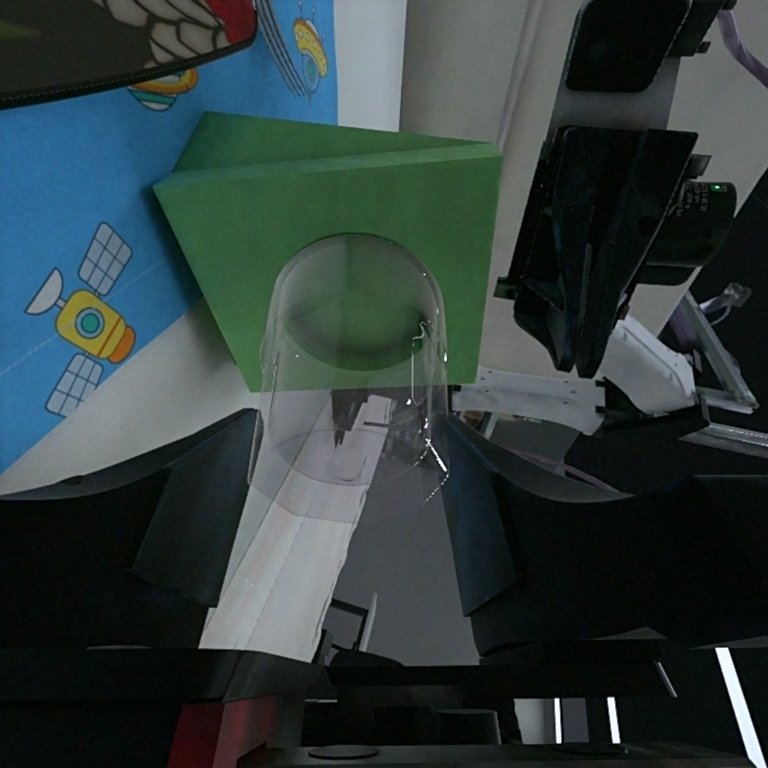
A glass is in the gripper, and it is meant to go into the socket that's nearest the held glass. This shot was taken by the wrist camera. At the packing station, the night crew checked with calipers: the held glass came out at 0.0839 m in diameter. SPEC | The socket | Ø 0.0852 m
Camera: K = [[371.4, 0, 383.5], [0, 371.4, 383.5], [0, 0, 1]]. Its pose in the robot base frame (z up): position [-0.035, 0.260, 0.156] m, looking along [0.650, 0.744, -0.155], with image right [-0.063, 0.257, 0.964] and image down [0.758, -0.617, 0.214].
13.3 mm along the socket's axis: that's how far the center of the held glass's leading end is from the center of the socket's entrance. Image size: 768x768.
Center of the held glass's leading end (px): [358, 317]
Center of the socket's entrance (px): [358, 311]
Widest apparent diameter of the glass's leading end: 172 px
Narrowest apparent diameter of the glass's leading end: 143 px
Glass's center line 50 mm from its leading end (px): [353, 389]
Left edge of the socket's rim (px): [277, 299]
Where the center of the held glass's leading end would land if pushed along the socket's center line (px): [360, 303]
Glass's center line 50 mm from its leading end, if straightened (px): [349, 388]

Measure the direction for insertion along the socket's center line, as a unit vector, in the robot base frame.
[-0.06, 0.97, -0.24]

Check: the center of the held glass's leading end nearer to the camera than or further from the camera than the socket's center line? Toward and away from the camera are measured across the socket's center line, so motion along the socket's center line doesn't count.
Nearer

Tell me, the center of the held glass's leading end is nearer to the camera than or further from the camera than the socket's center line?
Nearer

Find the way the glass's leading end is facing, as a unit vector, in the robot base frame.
[-0.08, 0.96, -0.27]

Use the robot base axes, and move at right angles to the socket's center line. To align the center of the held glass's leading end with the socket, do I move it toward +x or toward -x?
+x
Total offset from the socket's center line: 5.5 mm
